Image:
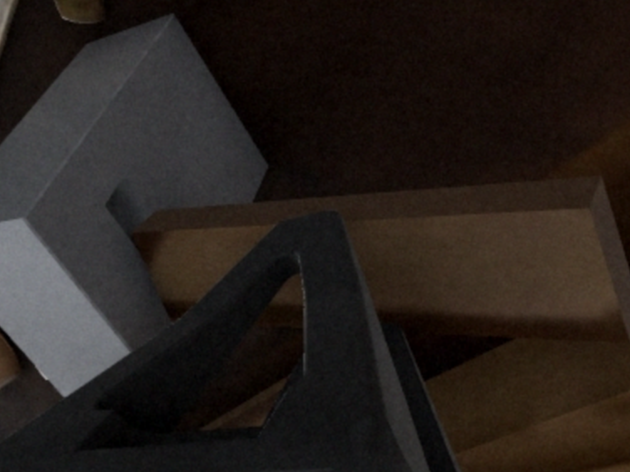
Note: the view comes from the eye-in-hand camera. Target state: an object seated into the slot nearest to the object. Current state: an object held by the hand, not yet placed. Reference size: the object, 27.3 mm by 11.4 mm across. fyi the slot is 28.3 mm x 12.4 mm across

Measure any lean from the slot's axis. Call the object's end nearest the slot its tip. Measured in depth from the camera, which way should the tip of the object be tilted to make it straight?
Toward the camera
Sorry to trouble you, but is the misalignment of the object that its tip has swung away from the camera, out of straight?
Yes
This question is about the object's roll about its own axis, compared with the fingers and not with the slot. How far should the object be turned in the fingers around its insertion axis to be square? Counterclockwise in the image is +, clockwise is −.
12.5°
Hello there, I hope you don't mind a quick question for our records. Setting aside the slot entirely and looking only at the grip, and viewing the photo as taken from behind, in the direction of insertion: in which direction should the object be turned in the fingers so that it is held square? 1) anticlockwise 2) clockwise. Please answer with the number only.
1
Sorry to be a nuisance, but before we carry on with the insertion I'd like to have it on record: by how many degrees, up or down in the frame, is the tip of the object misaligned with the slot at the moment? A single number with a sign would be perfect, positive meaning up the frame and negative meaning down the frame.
+4.3°
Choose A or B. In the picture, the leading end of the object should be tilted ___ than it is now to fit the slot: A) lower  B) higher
A
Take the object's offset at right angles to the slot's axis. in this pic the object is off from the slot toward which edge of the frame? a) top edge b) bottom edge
b
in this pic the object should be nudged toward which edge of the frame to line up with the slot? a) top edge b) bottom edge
a
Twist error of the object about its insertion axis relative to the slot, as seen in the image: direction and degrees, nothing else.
clockwise 14.2°
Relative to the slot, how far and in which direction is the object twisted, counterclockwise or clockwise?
It's twisted 14.2° clockwise.
